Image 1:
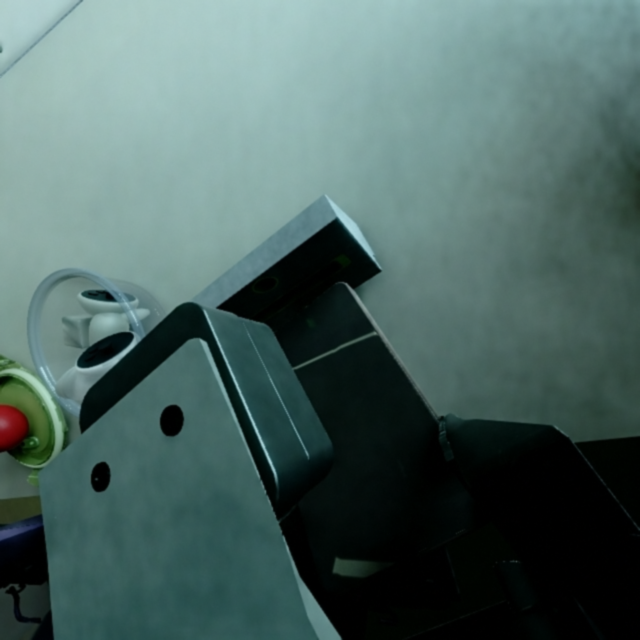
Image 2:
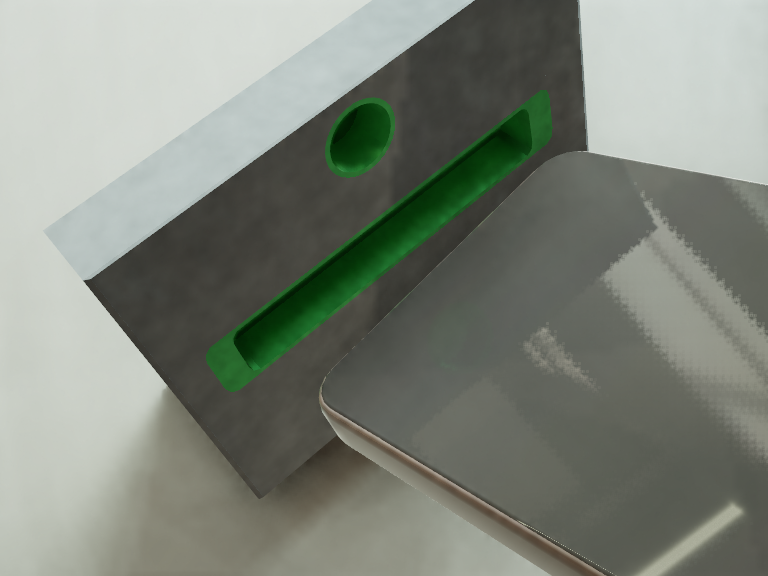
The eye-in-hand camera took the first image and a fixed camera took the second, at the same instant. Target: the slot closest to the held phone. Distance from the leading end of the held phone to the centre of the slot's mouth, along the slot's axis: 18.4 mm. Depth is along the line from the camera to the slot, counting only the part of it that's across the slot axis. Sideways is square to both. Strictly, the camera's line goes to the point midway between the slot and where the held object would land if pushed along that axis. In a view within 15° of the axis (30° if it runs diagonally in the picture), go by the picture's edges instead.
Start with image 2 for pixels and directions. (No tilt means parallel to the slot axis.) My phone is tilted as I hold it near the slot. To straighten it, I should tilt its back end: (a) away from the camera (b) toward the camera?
a
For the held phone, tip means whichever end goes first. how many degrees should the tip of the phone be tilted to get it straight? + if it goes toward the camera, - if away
+13°
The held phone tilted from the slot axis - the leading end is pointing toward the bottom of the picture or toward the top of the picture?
down
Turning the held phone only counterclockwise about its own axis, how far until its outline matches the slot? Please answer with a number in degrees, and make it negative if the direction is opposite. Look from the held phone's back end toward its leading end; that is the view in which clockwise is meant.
1
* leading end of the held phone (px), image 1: (300, 317)
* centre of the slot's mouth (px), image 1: (291, 296)
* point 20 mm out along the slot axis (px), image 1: (301, 319)
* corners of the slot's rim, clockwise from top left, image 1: (242, 323), (335, 259), (343, 267), (255, 326)
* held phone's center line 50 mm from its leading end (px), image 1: (325, 373)
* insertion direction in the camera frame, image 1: [-0.39, -0.85, 0.36]
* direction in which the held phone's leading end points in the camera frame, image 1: [-0.35, -0.69, 0.63]
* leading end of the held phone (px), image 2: (447, 279)
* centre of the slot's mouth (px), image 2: (393, 236)
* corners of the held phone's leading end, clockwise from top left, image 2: (312, 381), (547, 152), (561, 193), (337, 419)
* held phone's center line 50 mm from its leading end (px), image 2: (641, 350)
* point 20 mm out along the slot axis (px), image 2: (451, 283)
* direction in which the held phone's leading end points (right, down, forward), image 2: [-0.63, -0.26, 0.74]
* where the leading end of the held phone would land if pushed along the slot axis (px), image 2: (394, 236)
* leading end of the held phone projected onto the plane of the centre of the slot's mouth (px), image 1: (291, 296)
